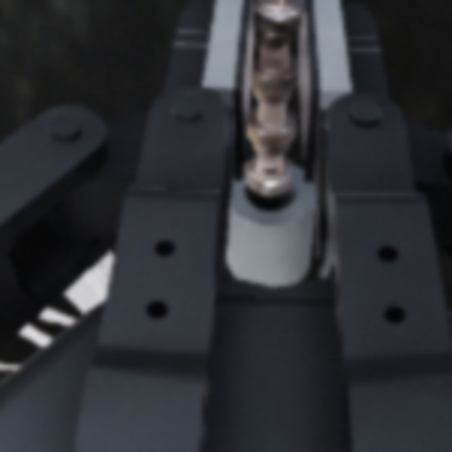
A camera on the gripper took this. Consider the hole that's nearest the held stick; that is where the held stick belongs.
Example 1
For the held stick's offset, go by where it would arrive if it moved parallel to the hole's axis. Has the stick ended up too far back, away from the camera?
Yes
